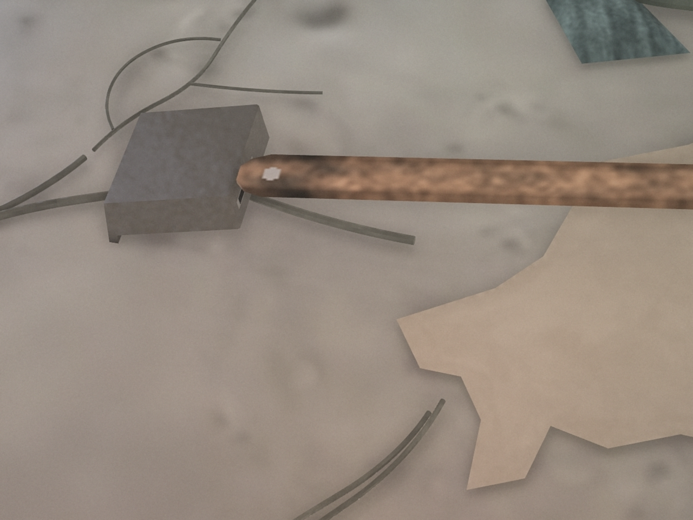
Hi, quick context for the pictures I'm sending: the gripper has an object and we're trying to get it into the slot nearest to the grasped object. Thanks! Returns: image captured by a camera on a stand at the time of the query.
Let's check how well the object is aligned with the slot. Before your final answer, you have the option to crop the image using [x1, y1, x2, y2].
[180, 40, 450, 310]
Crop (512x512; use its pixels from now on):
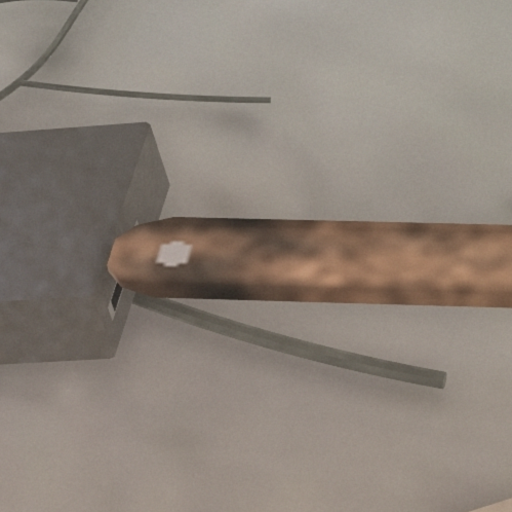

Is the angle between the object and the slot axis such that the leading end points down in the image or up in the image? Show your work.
Leading end at (111,255)
30 mm back along its center line: (375,262)
If it were straight, that would be at (371,239)
The difference has a component of 23.5 px down in the image
At about 9.19 px/mm, that's 23.5 / 9.19 = 2.6 mm
Its rear end leans asin(2.6 / 30) = 5° that way, so its leading end points up in the image
Final answer: up

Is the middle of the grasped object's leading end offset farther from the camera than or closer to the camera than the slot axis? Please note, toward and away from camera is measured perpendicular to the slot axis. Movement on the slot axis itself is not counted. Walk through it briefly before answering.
Leading end at (111,255), slot at (124,269)
Gap along the axis ≈ 2.0 mm
Pushed straight in, it lands at (94,256)
Its miss has a component of 29.3 px closer to the camera
Scale that way ≈ 3.0 px/mm
Offset = 29.3 / 3.0 = 9.8 mm
Final answer: closer

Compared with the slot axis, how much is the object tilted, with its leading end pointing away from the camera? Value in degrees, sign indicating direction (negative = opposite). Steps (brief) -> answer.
Leading end at (111,255)
30 mm back along its center line: (375,262)
If it were straight, that would be at (371,239)
The difference has a component of 5.0 px farther from the camera
At about 2.41 px/mm, that's 5.0 / 2.41 = 2.1 mm
Its rear end leans asin(2.1 / 30) = 4° that way, so its leading end points closer to the camera
Final answer: -4

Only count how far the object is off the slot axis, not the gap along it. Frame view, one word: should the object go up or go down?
down

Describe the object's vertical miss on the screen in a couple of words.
Too far up

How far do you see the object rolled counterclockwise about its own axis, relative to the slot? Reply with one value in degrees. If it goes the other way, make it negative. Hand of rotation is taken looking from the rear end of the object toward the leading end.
+3

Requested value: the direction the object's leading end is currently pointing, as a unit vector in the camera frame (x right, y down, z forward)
[-0.98, -0.04, 0.21]

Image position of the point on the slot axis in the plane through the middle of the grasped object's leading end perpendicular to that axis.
(141,268)
